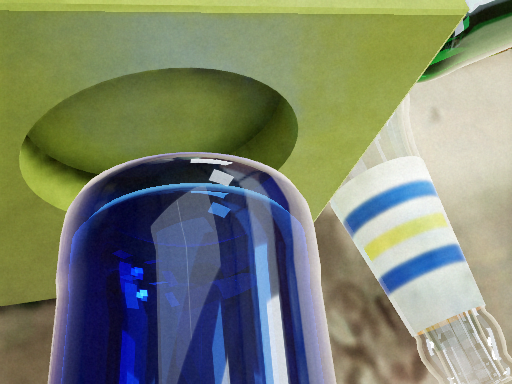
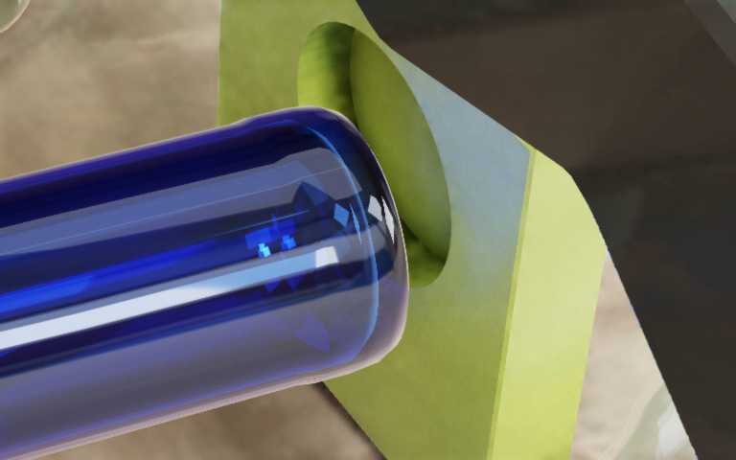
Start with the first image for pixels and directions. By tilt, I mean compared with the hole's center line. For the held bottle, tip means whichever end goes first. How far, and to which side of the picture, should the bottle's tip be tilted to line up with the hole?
8° to the left
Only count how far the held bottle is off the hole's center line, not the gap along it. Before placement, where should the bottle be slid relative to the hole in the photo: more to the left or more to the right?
It should be slid more to the left.
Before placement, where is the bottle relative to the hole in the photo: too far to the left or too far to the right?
It's too far to the right.
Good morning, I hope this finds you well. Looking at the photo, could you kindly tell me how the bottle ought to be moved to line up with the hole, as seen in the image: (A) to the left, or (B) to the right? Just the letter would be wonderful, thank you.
A
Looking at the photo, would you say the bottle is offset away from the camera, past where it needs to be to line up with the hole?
Yes
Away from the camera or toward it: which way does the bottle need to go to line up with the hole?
toward
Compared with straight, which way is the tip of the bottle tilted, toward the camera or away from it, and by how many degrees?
Away from the camera, 2°
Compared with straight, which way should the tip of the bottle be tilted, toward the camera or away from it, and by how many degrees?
Toward the camera, 2°
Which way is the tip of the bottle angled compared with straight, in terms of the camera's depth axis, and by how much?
Away from the camera, 2°
